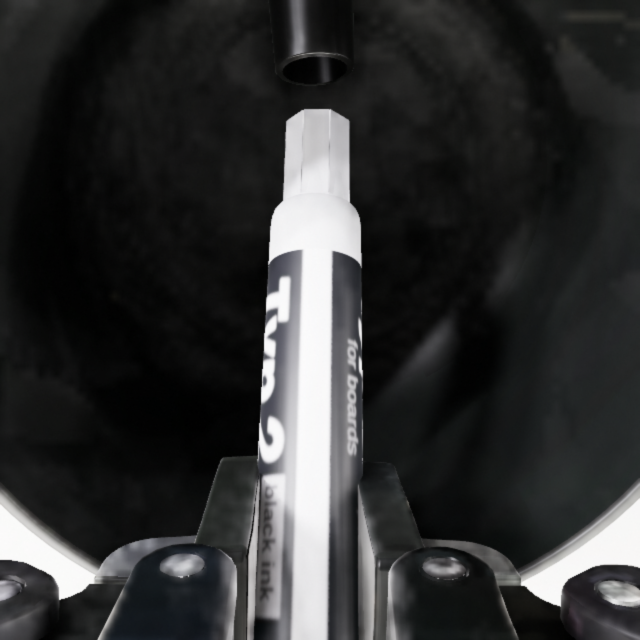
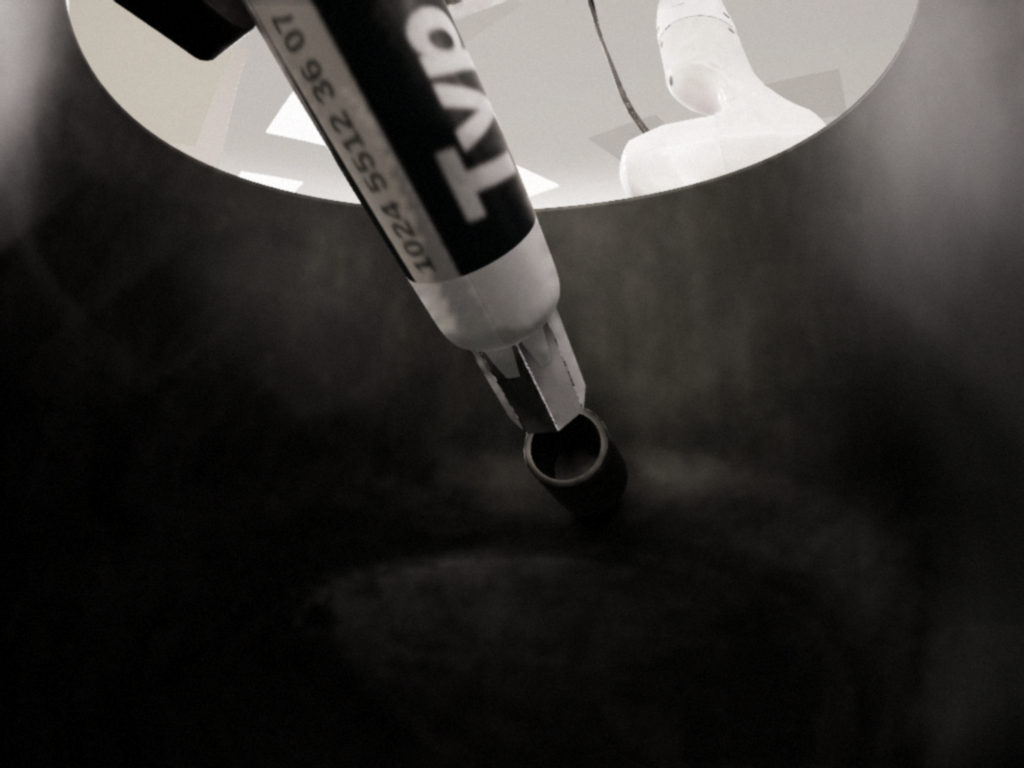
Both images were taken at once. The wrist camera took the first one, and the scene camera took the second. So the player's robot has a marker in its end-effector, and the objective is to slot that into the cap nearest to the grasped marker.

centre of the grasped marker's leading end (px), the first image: (318, 128)
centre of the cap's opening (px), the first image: (314, 70)
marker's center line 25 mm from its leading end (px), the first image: (315, 242)
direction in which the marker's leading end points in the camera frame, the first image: [0.02, -0.94, 0.34]
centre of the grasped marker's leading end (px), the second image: (547, 401)
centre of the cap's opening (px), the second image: (565, 445)
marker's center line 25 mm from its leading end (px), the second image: (485, 274)
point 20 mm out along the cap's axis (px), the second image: (533, 402)
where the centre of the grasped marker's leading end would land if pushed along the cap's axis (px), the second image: (565, 429)
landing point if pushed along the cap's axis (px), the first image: (314, 64)

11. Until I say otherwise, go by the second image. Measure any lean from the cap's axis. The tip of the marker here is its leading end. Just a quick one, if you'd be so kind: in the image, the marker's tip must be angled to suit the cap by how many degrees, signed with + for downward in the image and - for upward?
-16°

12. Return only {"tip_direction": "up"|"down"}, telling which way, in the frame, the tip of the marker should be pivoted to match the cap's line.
{"tip_direction": "up"}

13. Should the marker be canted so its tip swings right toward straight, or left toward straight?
Left

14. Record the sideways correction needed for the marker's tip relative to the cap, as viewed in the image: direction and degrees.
Left, 2°

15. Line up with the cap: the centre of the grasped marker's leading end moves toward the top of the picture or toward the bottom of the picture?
down
